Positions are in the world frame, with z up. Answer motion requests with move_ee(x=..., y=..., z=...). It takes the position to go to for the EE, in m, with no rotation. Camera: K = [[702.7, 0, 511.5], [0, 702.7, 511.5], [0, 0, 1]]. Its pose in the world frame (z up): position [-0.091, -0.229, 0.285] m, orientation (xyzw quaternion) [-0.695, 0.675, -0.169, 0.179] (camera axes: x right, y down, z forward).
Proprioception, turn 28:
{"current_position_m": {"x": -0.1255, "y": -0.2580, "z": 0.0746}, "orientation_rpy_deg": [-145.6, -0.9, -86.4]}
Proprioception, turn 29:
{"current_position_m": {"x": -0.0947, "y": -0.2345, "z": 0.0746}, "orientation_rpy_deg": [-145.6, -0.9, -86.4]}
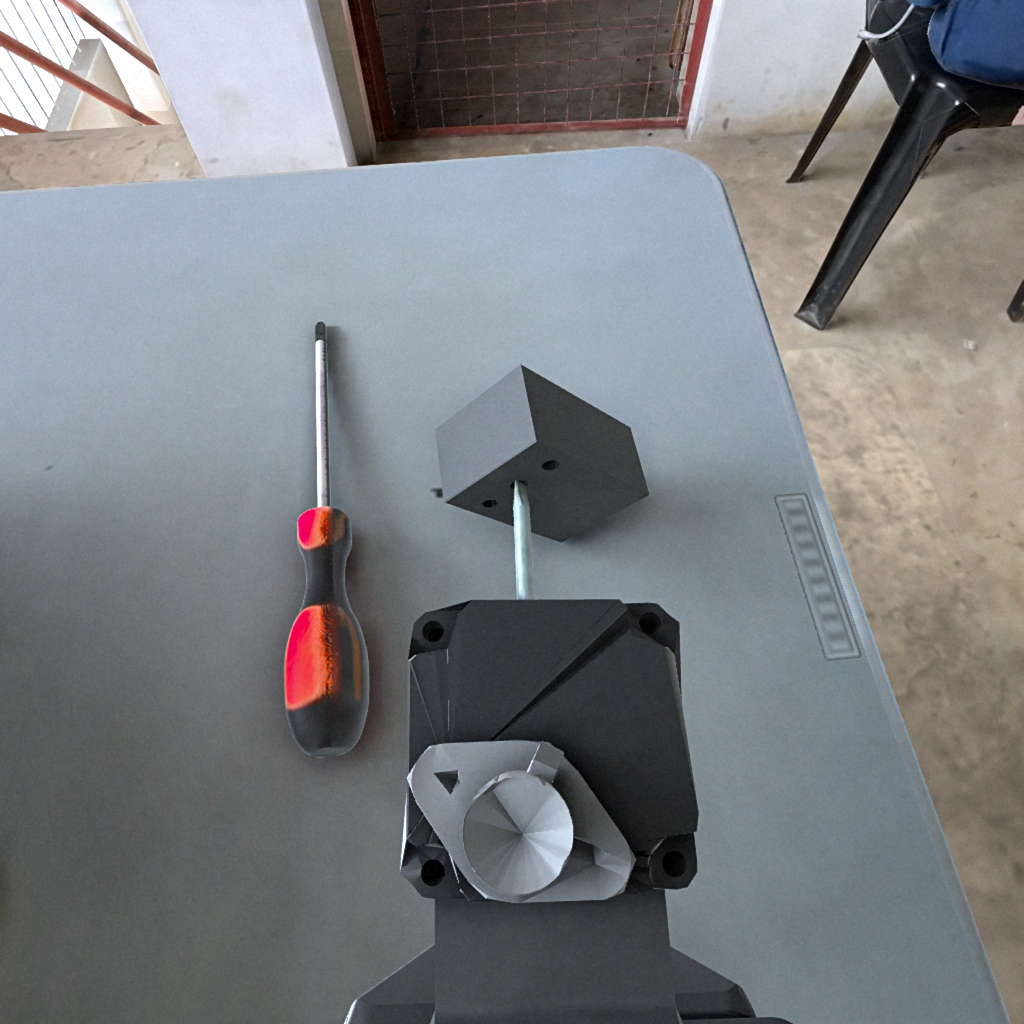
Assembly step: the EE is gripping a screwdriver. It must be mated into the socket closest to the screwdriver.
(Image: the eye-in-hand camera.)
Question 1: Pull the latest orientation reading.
[-145.6, -0.9, -86.4]

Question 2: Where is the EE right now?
{"x": -0.0947, "y": -0.2345, "z": 0.0746}

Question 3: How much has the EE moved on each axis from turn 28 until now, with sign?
{"x": 0.0308, "y": 0.0235, "z": 0.0000}

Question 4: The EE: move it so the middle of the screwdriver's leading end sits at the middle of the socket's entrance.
move_ee(x=-0.0925, y=-0.2339, z=0.0698)
